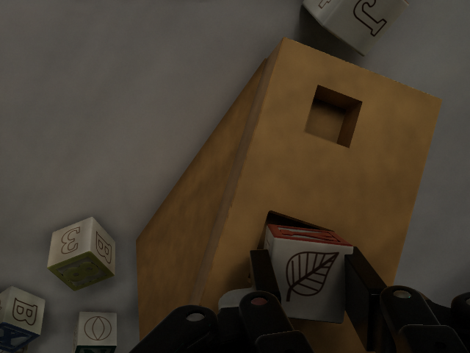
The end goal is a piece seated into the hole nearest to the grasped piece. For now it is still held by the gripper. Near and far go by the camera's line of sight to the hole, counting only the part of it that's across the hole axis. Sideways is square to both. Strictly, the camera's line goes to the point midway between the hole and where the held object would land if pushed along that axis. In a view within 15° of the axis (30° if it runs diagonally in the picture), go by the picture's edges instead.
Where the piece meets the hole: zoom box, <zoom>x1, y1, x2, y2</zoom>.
<zoom>220, 180, 380, 340</zoom>
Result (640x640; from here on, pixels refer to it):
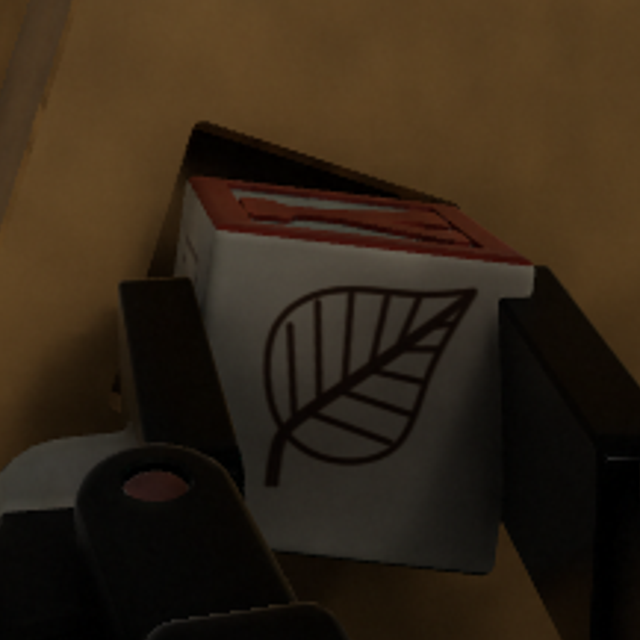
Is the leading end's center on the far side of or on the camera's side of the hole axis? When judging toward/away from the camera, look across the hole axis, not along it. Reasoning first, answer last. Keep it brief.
Leading end at (305, 324), hole at (288, 304)
Gap along the axis ≈ 4.7 mm
Pushed straight in, it lands at (291, 319)
Its miss has a component of 7.8 px away from the camera
Scale that way ≈ 8.57 px/mm
Offset = 7.8 / 8.57 = 0.9 mm
Answer: far side
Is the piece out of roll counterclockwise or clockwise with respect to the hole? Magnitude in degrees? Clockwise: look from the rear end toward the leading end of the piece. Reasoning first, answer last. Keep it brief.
Across its leading end, its midline runs from (168, 308) to (441, 340)
Matched to the hole, that would run from (174, 281) to (435, 367)
So it's rolled about 12° counterclockwise
Answer: 12° counterclockwise
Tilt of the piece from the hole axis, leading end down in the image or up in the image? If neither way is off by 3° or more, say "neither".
up
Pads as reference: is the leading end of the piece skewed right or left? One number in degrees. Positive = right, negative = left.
0
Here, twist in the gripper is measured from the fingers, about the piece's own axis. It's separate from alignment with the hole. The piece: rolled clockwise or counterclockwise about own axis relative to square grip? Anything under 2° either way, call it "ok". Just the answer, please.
clockwise
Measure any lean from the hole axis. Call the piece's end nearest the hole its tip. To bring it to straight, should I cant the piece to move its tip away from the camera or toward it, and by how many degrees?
Tip toward the camera, 6°
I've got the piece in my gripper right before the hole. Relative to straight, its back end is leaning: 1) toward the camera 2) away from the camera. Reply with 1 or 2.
1
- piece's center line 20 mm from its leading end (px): (337, 374)
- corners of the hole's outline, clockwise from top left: (194, 117), (463, 206), (382, 490), (106, 407)
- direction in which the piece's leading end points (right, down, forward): [-0.02, -0.05, 1.00]
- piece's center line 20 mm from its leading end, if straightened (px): (369, 351)
